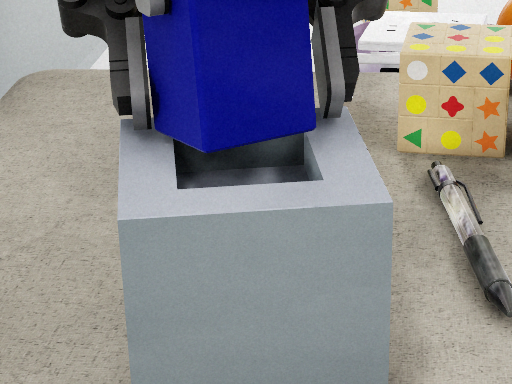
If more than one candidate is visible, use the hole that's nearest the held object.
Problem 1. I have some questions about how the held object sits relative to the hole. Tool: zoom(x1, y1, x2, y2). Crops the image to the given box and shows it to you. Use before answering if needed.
zoom(60, 0, 320, 260)
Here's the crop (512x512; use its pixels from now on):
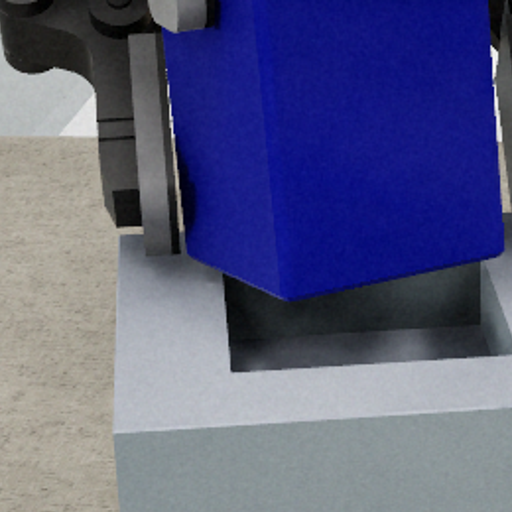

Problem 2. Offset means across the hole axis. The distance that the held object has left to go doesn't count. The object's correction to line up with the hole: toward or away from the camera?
Toward

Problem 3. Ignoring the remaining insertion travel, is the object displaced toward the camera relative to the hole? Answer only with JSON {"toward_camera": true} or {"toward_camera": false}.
{"toward_camera": false}

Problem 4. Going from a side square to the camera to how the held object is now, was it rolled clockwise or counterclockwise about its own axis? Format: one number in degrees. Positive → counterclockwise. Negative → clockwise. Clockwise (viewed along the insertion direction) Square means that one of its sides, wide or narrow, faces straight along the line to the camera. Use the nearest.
26

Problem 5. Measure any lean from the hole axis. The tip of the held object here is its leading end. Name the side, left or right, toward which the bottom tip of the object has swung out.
right

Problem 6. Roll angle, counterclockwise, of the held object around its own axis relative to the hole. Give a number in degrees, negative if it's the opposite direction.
23

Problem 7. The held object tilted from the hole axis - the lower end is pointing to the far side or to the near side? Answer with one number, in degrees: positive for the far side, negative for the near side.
-8

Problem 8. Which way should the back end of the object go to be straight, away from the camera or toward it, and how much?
Toward the camera, 8 degrees.

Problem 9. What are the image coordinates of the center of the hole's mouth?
(363, 308)

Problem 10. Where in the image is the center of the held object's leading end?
(342, 256)

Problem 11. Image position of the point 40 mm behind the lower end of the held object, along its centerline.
(323, 39)

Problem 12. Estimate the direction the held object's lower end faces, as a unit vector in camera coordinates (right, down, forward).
[0.08, 0.95, 0.30]

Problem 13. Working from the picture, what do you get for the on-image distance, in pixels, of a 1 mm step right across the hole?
5.6

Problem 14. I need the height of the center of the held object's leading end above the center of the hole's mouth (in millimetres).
5.1 mm

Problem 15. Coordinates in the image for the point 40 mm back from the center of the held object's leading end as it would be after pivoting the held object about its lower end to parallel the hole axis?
(334, 45)

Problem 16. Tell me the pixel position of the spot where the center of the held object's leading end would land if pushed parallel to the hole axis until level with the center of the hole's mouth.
(343, 282)
